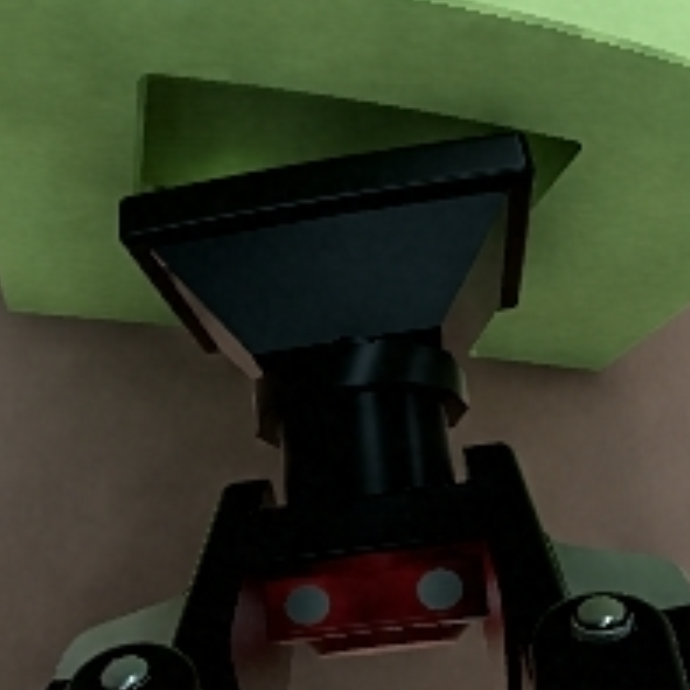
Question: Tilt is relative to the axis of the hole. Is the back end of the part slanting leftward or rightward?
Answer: It slants rightward.

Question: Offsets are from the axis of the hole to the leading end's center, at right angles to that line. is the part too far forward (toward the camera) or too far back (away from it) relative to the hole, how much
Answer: too far back, 3 mm

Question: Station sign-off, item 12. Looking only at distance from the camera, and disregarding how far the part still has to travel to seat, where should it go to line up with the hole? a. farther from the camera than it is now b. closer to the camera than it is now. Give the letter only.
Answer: b

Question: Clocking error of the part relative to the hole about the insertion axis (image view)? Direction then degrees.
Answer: CCW 20.7 deg
